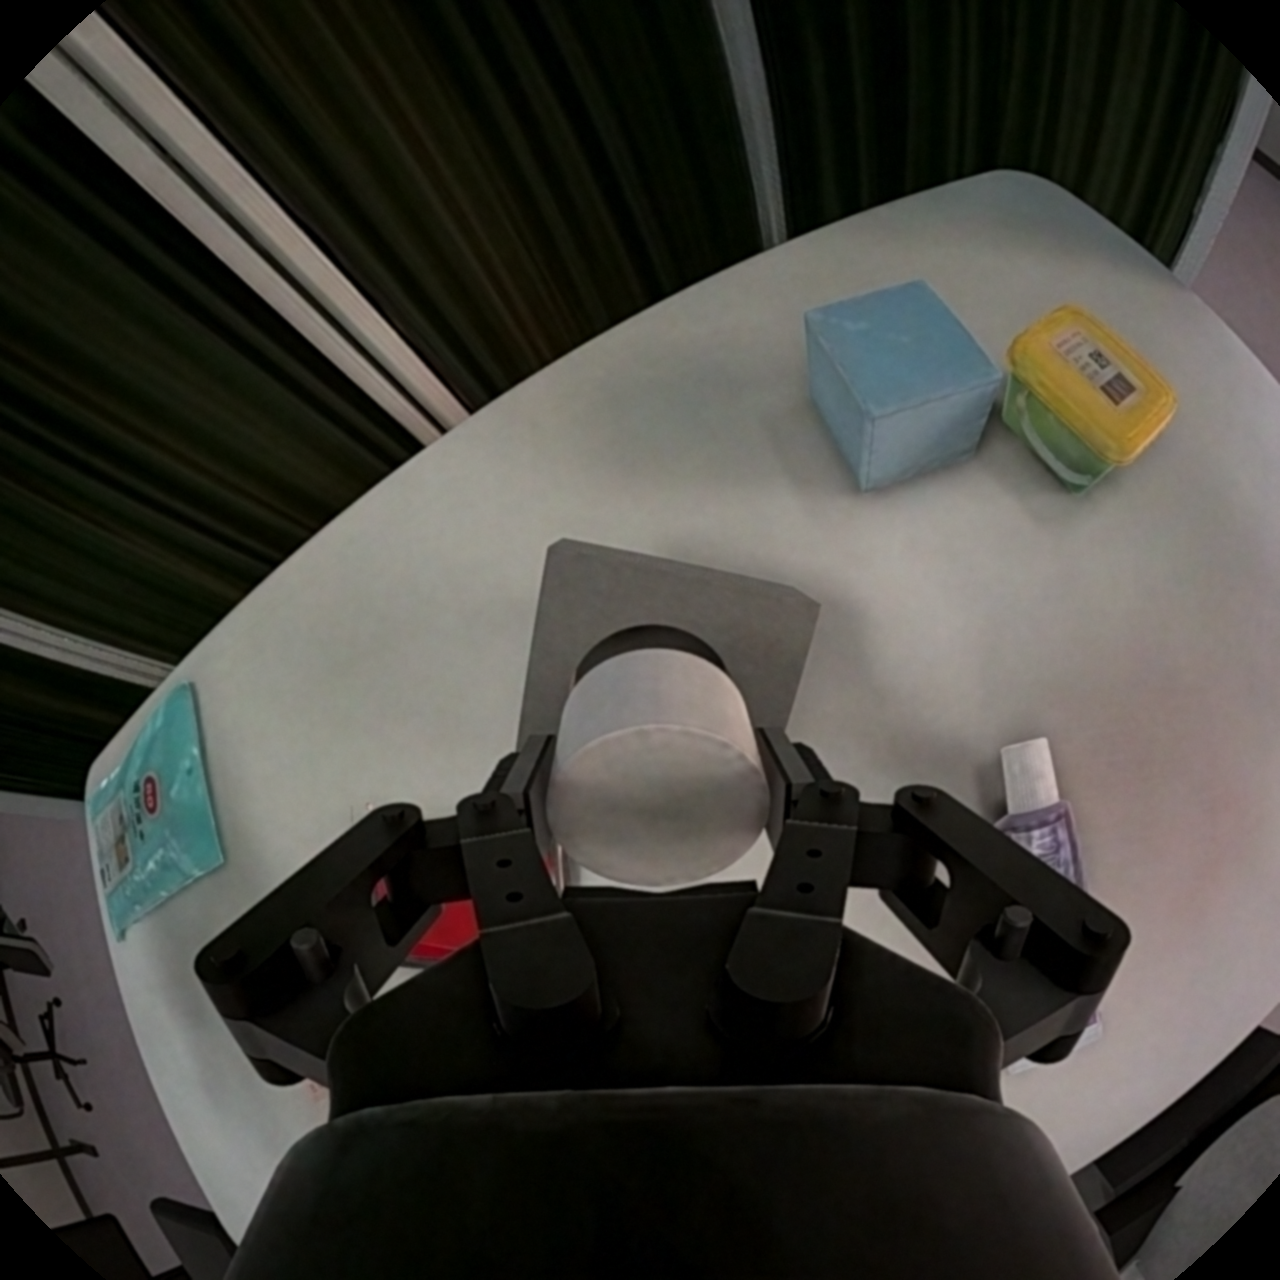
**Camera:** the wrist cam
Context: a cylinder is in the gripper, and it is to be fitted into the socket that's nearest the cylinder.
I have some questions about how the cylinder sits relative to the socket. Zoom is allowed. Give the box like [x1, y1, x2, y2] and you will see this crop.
[450, 470, 800, 820]
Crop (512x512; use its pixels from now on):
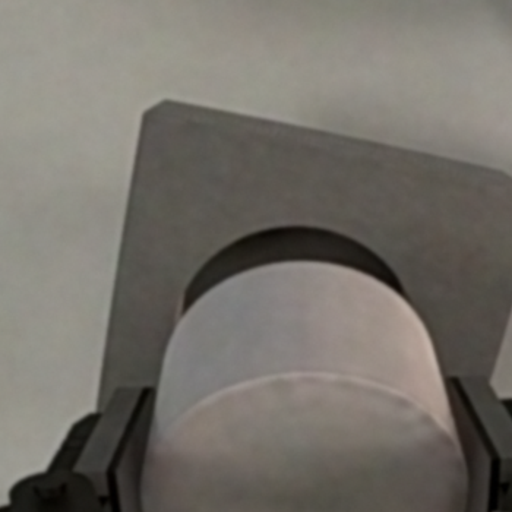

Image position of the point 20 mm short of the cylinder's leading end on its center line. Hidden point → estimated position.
x=302, y=443

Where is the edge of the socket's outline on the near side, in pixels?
x=287, y=225

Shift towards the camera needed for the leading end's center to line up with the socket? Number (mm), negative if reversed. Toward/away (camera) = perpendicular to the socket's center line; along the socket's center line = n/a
-6

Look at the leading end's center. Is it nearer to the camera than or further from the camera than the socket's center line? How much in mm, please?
nearer, 6 mm

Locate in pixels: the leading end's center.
x=299, y=379

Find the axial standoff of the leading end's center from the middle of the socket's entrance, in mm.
34 mm

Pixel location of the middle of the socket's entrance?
x=295, y=345

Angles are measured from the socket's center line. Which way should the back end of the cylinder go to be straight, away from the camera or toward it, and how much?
Toward the camera, 11.9 degrees.

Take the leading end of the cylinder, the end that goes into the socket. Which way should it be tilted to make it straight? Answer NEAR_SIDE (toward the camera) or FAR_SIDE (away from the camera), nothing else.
FAR_SIDE

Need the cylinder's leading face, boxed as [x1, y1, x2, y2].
[163, 258, 433, 479]

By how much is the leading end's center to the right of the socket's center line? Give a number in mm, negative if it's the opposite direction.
+1

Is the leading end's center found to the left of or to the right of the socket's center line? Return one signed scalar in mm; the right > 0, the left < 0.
+1

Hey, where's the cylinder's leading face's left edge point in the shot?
x=165, y=385

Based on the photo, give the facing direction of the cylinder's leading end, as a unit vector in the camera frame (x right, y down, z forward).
[0.00, -0.45, 0.90]

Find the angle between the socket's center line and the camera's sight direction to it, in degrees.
21.2°

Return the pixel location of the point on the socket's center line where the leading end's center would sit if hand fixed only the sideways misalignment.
x=298, y=406
